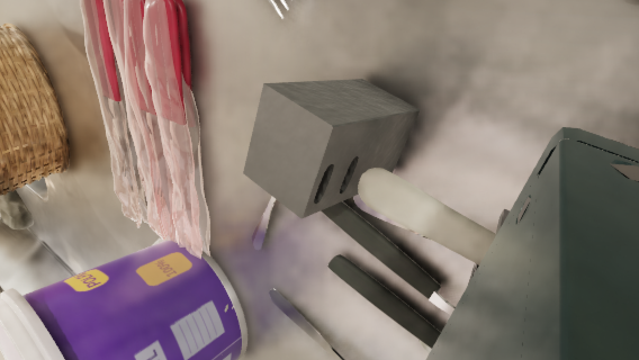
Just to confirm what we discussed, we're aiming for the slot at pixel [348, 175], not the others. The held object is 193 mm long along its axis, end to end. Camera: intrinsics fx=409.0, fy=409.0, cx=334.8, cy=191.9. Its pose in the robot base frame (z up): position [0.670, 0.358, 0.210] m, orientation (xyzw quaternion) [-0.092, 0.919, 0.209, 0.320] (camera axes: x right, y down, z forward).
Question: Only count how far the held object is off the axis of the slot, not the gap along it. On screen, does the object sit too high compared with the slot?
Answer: Yes
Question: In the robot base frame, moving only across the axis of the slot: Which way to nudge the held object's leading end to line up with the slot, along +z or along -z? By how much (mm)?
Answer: 5.3 mm -z
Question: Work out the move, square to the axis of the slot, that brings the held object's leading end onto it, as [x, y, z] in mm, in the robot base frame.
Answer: [1.4, 5.2, -5.3]
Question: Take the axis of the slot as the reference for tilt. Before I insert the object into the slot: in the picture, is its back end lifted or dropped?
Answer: Lifted
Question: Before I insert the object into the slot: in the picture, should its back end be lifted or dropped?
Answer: Dropped
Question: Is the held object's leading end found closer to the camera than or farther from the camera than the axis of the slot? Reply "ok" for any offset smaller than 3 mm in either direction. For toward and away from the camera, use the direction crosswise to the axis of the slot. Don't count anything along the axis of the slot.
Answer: closer
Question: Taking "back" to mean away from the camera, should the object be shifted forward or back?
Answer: back
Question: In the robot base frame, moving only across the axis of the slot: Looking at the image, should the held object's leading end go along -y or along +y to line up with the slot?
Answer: +y
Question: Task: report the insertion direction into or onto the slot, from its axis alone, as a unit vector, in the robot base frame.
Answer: [0.97, -0.26, 0.00]
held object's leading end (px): (360, 179)
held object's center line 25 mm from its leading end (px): (408, 206)
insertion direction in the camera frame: [-0.74, -0.53, 0.42]
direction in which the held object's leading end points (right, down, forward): [-0.79, -0.47, 0.40]
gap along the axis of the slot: 8.9 mm
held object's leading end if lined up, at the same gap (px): (363, 185)
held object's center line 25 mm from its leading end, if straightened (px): (406, 210)
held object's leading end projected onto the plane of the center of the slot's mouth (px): (344, 169)
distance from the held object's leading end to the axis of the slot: 7.6 mm
